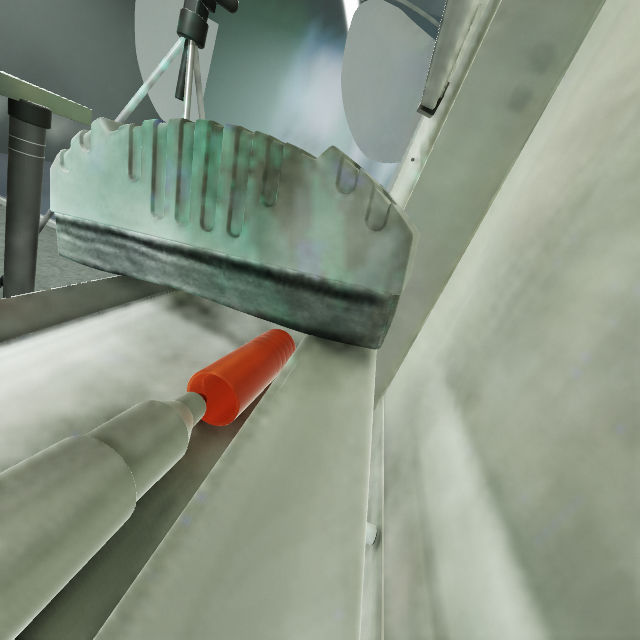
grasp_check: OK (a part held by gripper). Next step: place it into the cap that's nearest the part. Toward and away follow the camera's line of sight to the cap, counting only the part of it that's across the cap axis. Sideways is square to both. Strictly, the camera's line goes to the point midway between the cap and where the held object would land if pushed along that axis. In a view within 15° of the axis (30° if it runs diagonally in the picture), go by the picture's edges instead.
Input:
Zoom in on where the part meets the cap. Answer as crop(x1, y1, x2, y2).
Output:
crop(100, 330, 270, 500)
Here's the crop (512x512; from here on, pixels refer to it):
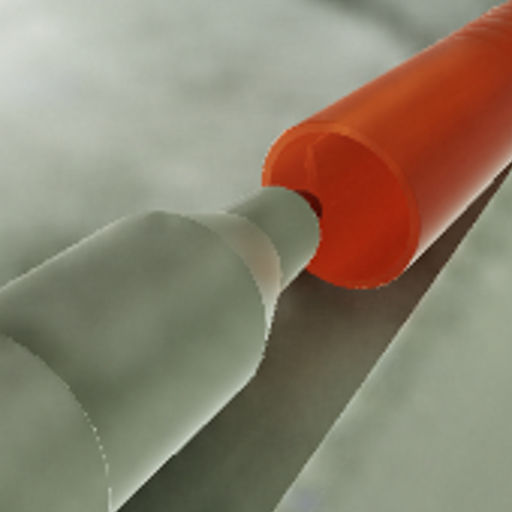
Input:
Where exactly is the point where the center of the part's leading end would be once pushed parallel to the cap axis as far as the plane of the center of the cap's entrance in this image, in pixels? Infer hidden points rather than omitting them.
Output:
(334, 185)
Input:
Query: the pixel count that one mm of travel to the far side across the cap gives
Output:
8.9
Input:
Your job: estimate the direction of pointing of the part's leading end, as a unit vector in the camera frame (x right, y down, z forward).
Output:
[0.20, -0.19, 0.96]
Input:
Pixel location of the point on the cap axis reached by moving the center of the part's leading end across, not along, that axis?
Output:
(313, 226)
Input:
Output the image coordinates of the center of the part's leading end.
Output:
(310, 204)
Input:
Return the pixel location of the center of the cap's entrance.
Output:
(338, 207)
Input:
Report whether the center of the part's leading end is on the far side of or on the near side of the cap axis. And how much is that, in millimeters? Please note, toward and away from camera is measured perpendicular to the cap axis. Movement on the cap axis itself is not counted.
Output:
Near side, 1.2 mm
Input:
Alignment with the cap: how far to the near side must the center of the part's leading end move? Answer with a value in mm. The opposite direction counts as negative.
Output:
-1.2
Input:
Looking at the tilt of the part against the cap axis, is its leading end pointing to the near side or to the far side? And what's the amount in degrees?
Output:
Far side, 6 deg
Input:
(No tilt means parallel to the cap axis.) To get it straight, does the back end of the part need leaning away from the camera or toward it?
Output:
Away from the camera
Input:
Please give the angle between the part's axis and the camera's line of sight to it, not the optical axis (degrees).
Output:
41 deg
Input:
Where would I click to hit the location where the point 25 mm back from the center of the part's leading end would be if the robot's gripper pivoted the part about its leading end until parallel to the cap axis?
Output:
(33, 409)
